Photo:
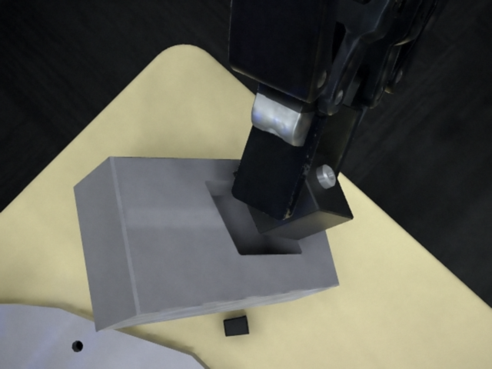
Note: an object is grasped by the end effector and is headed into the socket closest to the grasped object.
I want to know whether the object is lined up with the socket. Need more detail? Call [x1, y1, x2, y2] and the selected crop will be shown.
[160, 100, 360, 300]
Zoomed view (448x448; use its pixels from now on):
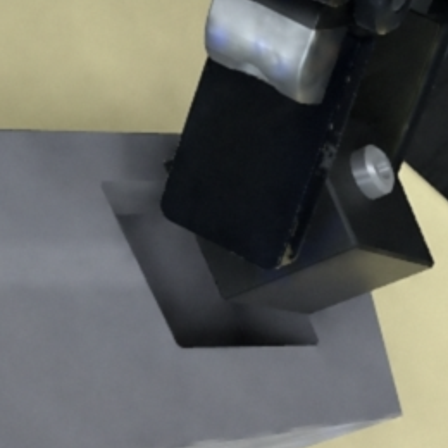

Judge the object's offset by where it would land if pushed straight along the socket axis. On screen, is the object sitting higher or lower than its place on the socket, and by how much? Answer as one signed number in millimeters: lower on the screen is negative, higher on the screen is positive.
+1.8 mm

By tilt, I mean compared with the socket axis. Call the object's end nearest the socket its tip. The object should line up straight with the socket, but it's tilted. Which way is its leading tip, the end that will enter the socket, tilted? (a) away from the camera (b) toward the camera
b

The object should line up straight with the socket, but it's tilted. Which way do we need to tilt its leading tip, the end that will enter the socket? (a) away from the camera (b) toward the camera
a

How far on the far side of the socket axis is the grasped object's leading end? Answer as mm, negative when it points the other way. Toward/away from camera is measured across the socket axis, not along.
1.2

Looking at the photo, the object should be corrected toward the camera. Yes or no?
Yes

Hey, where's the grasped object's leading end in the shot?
(236, 241)

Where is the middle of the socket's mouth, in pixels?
(213, 265)

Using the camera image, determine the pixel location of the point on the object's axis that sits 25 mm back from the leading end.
(368, 185)

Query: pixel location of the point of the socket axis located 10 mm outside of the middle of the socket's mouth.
(251, 246)

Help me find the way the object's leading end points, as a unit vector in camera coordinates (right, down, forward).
[-0.79, 0.36, 0.51]

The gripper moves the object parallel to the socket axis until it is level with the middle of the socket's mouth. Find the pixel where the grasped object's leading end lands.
(213, 253)
